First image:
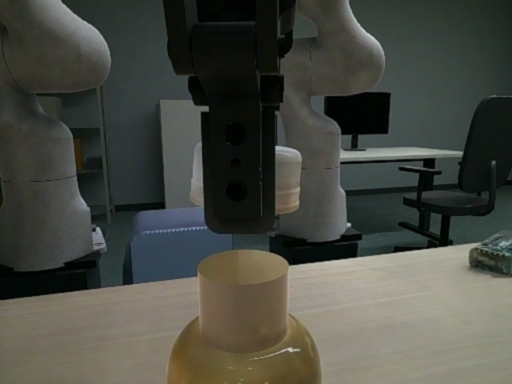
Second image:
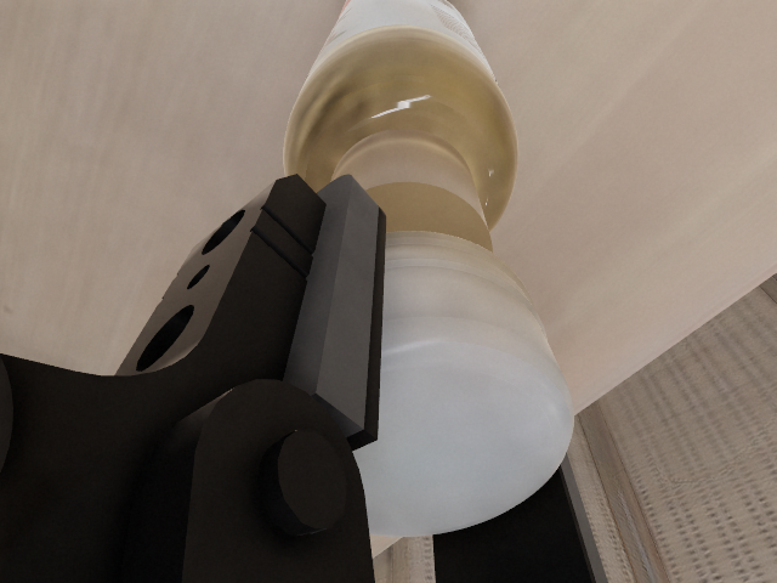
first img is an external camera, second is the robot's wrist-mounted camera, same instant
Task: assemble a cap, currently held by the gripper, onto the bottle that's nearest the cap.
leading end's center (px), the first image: [244, 201]
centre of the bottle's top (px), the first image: [243, 265]
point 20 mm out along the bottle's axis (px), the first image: [242, 214]
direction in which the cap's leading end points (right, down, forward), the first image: [-0.08, 0.98, 0.18]
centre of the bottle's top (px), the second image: [404, 262]
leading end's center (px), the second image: [404, 345]
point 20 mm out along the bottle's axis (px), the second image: [407, 332]
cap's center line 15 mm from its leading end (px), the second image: [414, 421]
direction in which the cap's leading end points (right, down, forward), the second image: [-0.06, -0.58, 0.82]
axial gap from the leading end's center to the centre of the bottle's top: 24.8 mm
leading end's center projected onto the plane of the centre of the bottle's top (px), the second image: [401, 255]
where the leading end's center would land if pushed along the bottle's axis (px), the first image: [245, 263]

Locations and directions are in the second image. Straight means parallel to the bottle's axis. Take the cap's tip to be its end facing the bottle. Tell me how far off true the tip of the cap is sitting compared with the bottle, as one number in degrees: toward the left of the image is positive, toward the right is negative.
4°

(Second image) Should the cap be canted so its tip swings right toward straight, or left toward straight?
Right

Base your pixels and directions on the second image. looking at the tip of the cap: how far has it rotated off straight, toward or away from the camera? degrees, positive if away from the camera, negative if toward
+4°

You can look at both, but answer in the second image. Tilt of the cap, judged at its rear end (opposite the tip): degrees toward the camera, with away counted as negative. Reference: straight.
4°

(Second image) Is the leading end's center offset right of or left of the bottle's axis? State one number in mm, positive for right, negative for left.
-0.5

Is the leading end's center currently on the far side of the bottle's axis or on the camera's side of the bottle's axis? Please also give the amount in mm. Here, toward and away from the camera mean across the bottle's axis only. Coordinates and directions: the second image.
1.7 mm to the camera's side
